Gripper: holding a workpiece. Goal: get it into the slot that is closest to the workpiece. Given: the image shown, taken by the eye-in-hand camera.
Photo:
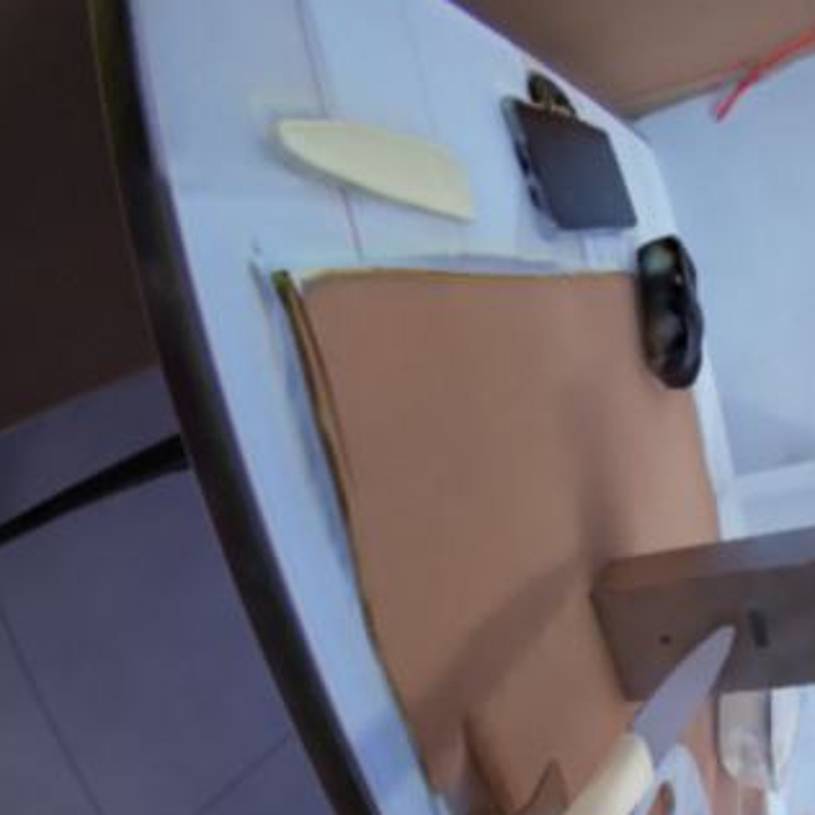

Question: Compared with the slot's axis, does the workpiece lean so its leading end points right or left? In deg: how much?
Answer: right, 10°
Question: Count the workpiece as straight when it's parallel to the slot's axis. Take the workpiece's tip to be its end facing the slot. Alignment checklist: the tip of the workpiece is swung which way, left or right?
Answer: right
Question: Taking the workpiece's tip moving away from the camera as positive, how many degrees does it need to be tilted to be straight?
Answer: -7°
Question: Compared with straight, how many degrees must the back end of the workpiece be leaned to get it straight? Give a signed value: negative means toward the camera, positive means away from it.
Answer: +7°
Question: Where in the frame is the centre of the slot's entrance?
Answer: [758, 628]
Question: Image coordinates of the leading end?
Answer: [733, 628]
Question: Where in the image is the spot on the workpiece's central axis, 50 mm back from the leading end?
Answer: [694, 681]
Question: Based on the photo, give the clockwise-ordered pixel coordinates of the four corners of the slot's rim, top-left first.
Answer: [747, 611], [760, 609], [768, 646], [756, 647]
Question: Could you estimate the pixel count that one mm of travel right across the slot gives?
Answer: 2.3
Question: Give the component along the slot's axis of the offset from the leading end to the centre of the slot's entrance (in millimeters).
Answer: 8.4 mm
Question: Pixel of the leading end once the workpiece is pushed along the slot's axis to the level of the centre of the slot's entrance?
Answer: [735, 617]
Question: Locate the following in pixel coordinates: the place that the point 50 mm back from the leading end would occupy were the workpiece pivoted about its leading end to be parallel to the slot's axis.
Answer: [715, 702]
